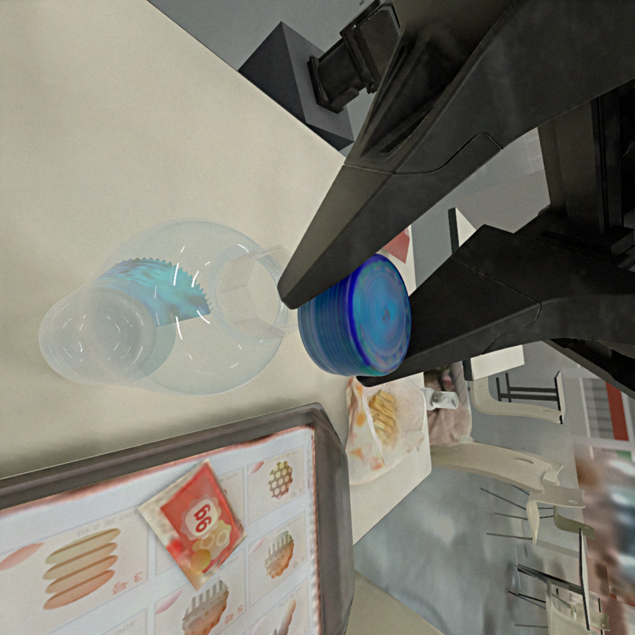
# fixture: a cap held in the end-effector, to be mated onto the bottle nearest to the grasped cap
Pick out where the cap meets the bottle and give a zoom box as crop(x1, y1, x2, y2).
crop(140, 190, 420, 470)
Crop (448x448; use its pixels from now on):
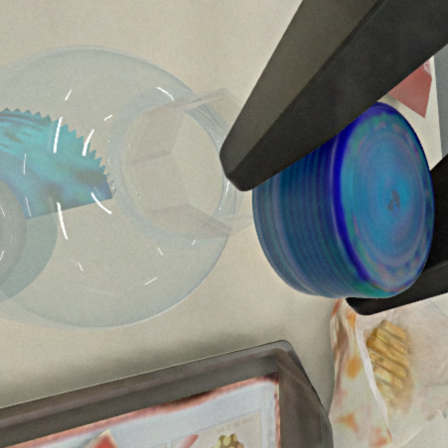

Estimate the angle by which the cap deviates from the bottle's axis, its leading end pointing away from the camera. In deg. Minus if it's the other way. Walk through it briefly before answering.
Leading end at [316, 204]
10 mm back along its center line: [362, 200]
If it were straight, that would be at [364, 197]
The difference has a component of 1.8 px closer to the camera
At about 3.14 px/mm, that's 1.8 / 3.14 = 0.6 mm
Its rear end leans asin(0.6 / 10) = 3° that way, so its leading end points farther from the camera
Final answer: 3

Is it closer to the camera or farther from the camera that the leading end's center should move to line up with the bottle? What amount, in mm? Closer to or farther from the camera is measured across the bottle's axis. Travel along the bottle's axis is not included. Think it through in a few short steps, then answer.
Leading end at [316, 204], bottle at [228, 160]
Gap along the axis ≈ 11.8 mm
Pushed straight on, it lands at [268, 211]
Its miss has a component of 29.2 px farther from the camera
Scale that way ≈ 3.68 px/mm
Offset = 29.2 / 3.68 = 7.9 mm
Final answer: closer, 7.9 mm

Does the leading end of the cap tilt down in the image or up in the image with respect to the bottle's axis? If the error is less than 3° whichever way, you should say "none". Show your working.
Leading end at [316, 204]
10 mm back along its center line: [362, 200]
If it were straight, that would be at [364, 197]
The difference has a component of 1.9 px down in the image
At about 5.99 px/mm, that's 1.9 / 5.99 = 0.3 mm
Its rear end leans asin(0.3 / 10) = 2° that way, so its leading end points up in the image
Final answer: none

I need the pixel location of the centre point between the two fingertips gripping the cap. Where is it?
[298, 245]

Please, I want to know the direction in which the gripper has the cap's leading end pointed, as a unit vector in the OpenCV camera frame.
[-0.72, 0.08, 0.69]

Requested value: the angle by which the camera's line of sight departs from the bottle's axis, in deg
44°
